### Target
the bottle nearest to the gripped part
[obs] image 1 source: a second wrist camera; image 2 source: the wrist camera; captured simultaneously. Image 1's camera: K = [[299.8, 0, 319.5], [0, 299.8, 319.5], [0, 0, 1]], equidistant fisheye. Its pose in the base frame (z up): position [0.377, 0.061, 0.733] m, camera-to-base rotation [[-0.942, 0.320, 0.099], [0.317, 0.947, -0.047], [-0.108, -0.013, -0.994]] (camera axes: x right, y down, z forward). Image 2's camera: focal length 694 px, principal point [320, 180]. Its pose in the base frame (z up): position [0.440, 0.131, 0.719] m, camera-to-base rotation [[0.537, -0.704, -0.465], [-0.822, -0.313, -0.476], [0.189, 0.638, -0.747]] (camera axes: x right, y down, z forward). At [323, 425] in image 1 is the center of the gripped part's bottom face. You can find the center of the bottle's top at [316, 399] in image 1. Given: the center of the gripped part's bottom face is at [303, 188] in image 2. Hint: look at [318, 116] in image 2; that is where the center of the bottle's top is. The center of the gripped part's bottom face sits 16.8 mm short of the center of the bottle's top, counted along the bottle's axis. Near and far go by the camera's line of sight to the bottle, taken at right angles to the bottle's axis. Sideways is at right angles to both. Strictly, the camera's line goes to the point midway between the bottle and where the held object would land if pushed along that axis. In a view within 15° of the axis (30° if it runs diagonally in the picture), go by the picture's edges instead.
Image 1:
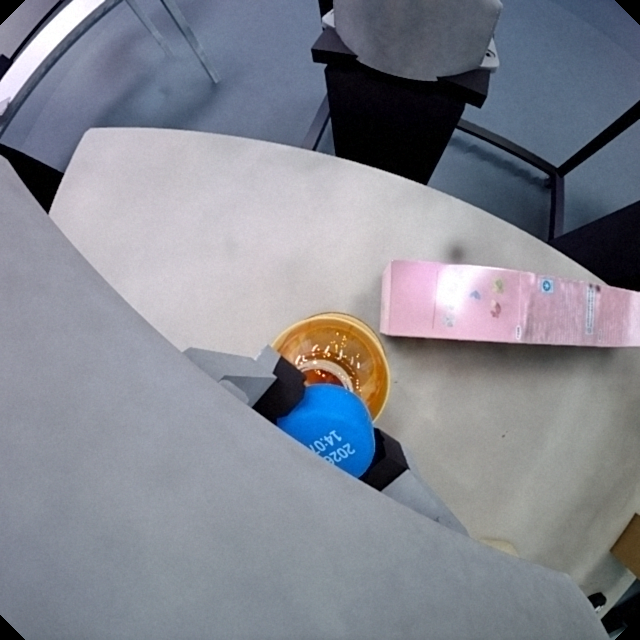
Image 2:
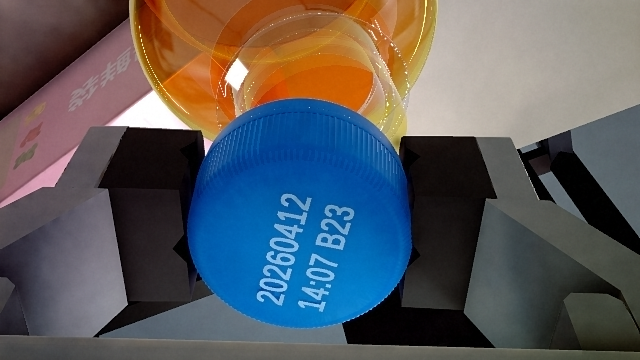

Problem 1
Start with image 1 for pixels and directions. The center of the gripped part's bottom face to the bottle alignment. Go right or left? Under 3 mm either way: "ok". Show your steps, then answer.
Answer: Leading end at [323, 425], bottle at [316, 399]
Gap along the axis ≈ 16.8 mm
Pushed straight on, it lands at [328, 409]
Its miss has a component of 14.6 px right
Scale that way ≈ 2.88 px/mm
Offset = 14.6 / 2.88 = 5.1 mm
Answer: left
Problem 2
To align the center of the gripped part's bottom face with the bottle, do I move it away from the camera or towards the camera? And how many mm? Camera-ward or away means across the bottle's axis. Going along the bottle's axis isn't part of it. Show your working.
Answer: Image 1: leading end at [323, 425], bottle at [316, 399]
Image 2: leading end at [303, 188], bottle at [318, 116]
Let g be the gap along the axis, d the offset away from image 1's camera, and s the offset to the right in image 1
s ≈ 5.1 mm
In image 1 it looks 6.0 mm out along the axis: 0.28 g + 0.96 d - 0.08 s = 6.0
In image 2 it looks 8.8 mm out along the axis: 0.6 g - 0.8 d + 0.04 s = 8.8
Solving: g = 16.7 mm, d = 1.8 mm
Answer: 1.8 mm towards
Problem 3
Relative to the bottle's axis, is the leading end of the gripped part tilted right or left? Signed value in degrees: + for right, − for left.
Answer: -8
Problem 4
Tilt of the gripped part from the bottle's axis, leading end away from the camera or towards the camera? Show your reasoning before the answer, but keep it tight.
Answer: Leading end at [323, 425]
10 mm back along its center line: [322, 445]
If it were straight, that would be at [319, 437]
The difference has a component of 7.3 px away from the camera
At about 3.42 px/mm, that's 7.3 / 3.42 = 2.1 mm
Its rear end leans asin(2.1 / 10) = 12° that way, so its leading end points towards the camera
Answer: towards
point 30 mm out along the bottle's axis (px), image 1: [301, 428]
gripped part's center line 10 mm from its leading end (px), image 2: [299, 231]
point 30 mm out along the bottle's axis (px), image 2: [363, 252]
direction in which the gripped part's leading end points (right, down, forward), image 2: [0.02, -0.52, 0.85]
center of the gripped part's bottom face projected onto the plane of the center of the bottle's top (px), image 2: [284, 118]
